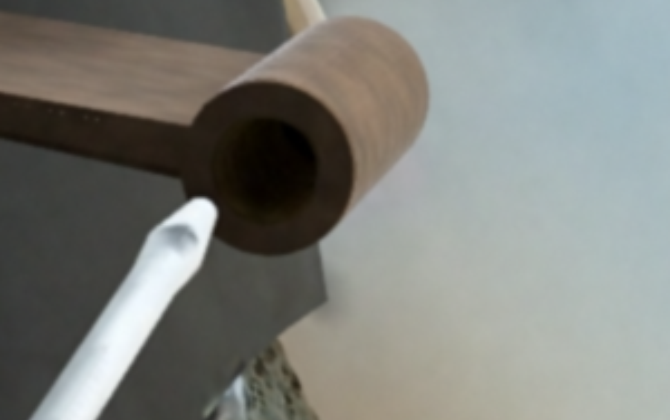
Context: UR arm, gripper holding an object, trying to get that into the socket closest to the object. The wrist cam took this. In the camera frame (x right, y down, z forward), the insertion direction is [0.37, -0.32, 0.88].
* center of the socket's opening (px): (265, 169)
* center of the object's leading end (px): (200, 213)
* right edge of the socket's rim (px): (317, 173)
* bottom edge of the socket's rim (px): (263, 220)
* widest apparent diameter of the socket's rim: 105 px
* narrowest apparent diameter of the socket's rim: 100 px
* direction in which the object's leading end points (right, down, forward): [0.32, -0.42, 0.85]
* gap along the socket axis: 16.3 mm
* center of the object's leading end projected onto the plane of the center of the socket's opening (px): (241, 177)

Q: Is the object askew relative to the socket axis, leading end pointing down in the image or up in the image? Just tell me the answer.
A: up

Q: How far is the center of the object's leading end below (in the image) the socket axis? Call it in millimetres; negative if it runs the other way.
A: 1.1

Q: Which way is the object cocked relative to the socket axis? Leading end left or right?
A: left

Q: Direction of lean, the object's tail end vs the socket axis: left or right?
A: right
